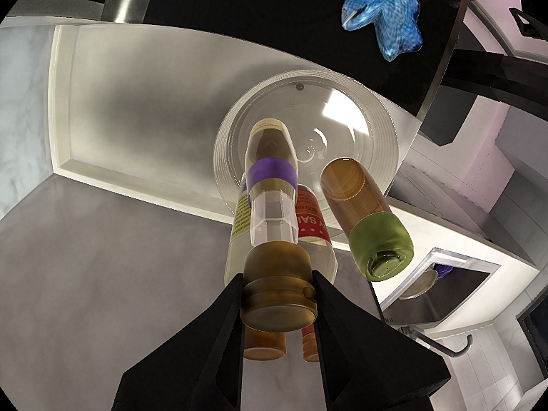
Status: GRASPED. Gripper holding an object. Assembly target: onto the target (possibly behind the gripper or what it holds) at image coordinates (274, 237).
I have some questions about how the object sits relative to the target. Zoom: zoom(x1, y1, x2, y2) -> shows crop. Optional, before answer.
zoom(190, 180, 370, 360)
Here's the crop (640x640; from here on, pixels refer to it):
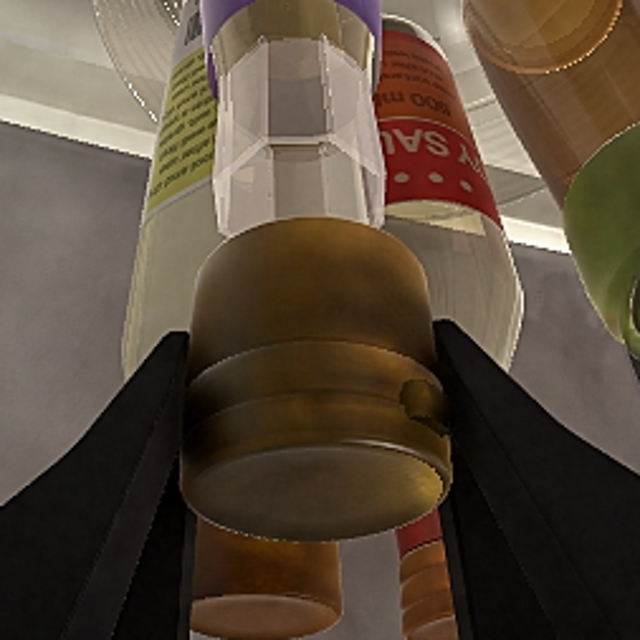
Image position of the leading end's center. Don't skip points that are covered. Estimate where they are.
[310, 292]
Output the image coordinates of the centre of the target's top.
[300, 203]
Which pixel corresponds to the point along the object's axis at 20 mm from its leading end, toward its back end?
[313, 410]
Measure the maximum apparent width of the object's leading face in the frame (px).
231
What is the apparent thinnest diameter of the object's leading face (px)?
143
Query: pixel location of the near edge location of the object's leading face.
[306, 212]
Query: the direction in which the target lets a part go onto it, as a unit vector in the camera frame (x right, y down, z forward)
[-0.03, -0.56, 0.83]
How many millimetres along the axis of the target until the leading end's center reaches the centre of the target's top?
15 mm
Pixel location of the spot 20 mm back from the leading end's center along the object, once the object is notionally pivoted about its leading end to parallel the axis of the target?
[316, 405]
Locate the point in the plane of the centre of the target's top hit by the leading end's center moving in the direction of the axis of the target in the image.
[306, 223]
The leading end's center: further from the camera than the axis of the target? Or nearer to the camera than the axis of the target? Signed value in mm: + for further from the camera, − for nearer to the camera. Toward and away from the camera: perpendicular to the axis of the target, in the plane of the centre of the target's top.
4
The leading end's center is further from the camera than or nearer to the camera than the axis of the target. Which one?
Further
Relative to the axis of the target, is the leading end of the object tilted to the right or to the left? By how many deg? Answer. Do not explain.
1 degree right
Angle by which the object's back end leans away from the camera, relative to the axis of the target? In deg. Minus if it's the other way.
4
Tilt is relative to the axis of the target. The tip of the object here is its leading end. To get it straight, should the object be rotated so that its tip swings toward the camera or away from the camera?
Away from the camera
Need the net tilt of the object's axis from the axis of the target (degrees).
4
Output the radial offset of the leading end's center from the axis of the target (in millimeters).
4
